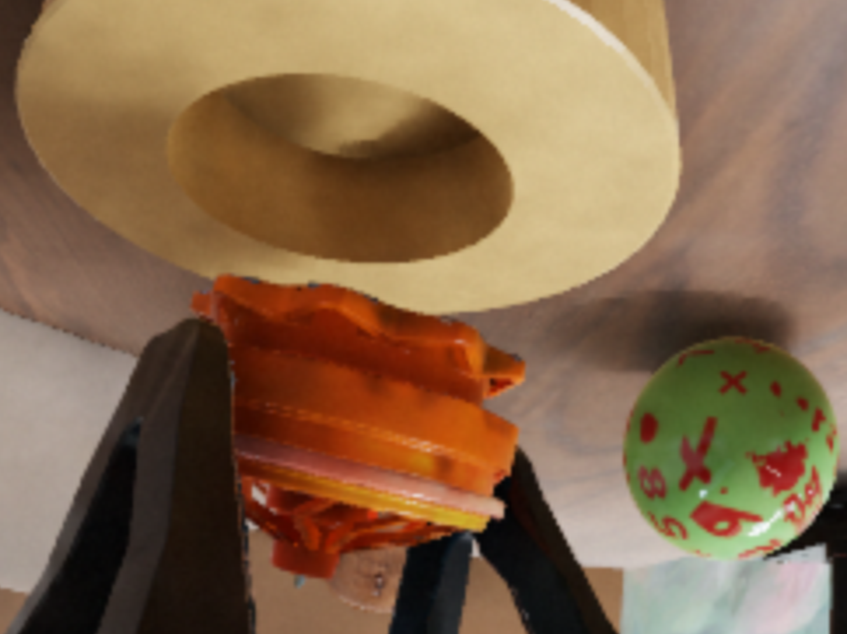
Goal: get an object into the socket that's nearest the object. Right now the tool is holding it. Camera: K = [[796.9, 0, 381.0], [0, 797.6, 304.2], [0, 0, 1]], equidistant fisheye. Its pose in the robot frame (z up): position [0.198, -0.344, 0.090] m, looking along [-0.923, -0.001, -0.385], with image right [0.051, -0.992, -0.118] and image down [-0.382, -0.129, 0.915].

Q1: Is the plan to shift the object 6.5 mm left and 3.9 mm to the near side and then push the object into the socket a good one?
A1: No. Swing the object's tail end 5° right and 9° to the near side, pivoting on its leading end. Then make that move, and push it straight in.
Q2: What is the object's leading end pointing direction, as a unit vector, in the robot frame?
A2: [0.14, -0.10, -0.98]
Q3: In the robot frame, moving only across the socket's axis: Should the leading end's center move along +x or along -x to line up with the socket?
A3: +x
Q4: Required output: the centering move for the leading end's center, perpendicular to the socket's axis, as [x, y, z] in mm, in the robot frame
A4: [4.3, 6.2, 0.0]
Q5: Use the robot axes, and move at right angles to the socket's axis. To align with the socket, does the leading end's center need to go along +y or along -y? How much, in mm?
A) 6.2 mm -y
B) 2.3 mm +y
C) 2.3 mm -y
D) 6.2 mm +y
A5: D
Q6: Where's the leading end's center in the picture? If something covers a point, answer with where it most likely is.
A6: x=358, y=333
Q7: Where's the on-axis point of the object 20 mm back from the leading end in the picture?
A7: x=326, y=466
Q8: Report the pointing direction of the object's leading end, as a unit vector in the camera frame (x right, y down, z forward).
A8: [0.22, -0.94, 0.25]
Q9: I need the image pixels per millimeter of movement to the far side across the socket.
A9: 3.3
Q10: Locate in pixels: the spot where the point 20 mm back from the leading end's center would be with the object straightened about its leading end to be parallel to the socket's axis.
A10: x=340, y=466
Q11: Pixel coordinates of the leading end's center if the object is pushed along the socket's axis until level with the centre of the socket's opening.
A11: x=376, y=204
